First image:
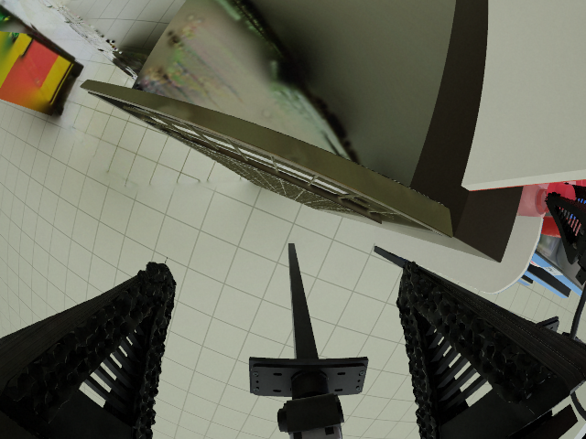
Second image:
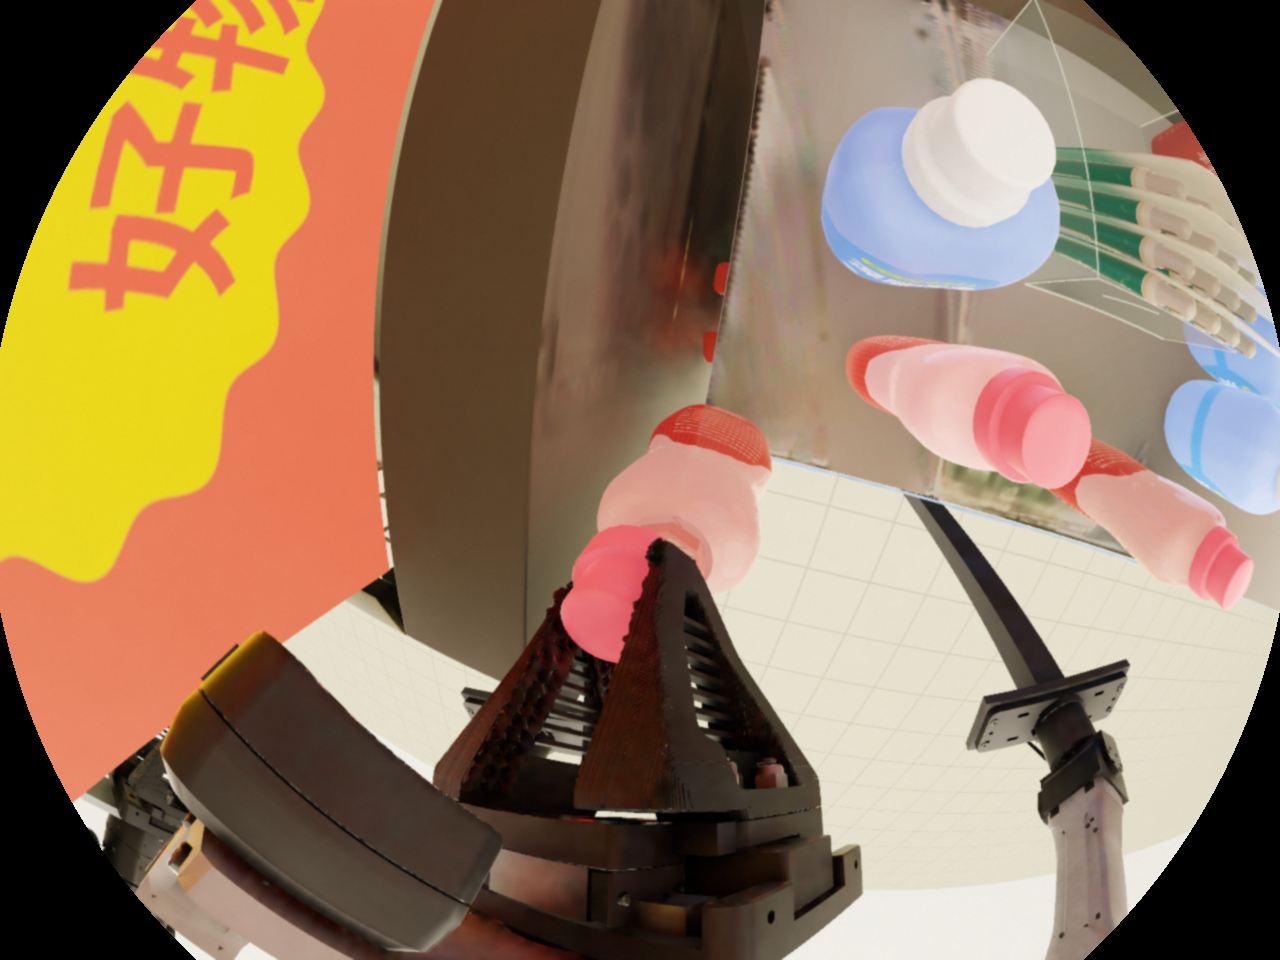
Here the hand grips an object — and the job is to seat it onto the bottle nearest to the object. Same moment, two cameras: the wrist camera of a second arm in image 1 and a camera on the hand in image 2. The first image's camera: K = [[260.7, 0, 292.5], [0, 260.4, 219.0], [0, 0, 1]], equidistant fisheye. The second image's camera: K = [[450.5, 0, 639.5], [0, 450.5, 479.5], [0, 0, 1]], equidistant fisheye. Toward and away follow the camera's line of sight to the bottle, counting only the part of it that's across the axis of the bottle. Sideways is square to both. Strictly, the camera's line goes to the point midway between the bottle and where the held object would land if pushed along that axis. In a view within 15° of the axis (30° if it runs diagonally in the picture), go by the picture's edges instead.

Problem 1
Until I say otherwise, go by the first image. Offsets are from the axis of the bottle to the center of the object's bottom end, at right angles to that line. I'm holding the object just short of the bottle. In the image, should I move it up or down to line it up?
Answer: down

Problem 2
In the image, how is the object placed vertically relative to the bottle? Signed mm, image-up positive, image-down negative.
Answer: +6.8 mm

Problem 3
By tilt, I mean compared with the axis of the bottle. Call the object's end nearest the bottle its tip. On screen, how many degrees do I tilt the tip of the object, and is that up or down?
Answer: 3.8°, down

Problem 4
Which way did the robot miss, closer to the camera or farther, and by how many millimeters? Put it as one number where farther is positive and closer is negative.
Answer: -2.6 mm

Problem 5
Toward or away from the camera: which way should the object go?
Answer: Away from the camera

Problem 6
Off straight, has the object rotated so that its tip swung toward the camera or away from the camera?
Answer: Away from the camera
